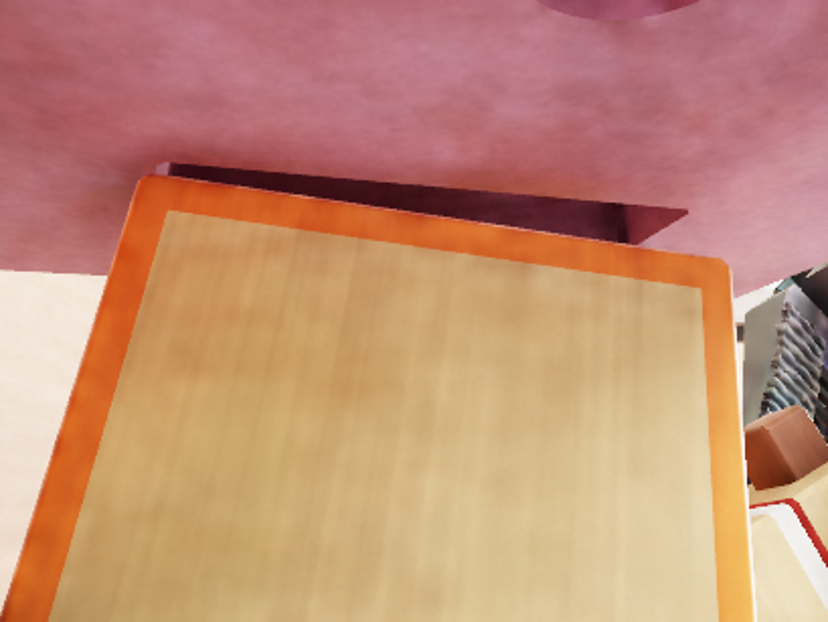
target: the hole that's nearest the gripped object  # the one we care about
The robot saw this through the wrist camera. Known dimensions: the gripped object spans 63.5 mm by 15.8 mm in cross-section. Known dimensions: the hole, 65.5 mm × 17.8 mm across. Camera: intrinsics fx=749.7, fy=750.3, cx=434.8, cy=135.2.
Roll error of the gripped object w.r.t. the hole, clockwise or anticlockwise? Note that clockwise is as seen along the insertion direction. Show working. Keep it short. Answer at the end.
Across its leading end, its midline runs from (154, 195) to (702, 277)
Matched to the hole, that would run from (148, 179) to (682, 287)
So it's rolled about 9° anticlockwise
So: anticlockwise

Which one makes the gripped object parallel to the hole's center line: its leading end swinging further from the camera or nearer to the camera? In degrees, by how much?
1 degree nearer

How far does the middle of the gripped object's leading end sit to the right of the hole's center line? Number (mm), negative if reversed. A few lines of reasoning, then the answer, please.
Leading end at (435, 237), hole at (430, 214)
Gap along the axis ≈ 5.9 mm
Pushed straight in, it lands at (434, 189)
Its miss has a component of 4.4 px to the right
Scale that way ≈ 8.16 px/mm
Offset = 4.4 / 8.16 = 0.5 mm
So: 0.5

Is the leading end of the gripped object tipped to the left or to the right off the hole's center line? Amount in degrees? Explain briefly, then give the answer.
Leading end at (435, 237)
30 mm back along its center line: (401, 532)
If it were straight, that would be at (441, 534)
The difference has a component of 40.5 px to the left
At about 10.39 px/mm, that's 40.5 / 10.39 = 3.9 mm
Its back end leans asin(3.9 / 30) = 7° that way, so its leading end points to the right
So: 7 degrees right

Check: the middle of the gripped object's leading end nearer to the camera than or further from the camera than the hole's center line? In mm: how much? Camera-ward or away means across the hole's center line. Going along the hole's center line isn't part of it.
8.2 mm nearer

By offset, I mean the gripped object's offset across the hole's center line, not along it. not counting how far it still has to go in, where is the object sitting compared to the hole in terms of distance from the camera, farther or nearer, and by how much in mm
nearer, 8.2 mm

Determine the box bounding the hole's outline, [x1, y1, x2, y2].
[155, 161, 694, 251]

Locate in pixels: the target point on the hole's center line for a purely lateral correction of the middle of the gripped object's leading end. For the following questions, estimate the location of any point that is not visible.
(431, 258)

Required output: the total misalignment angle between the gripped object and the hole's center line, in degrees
7
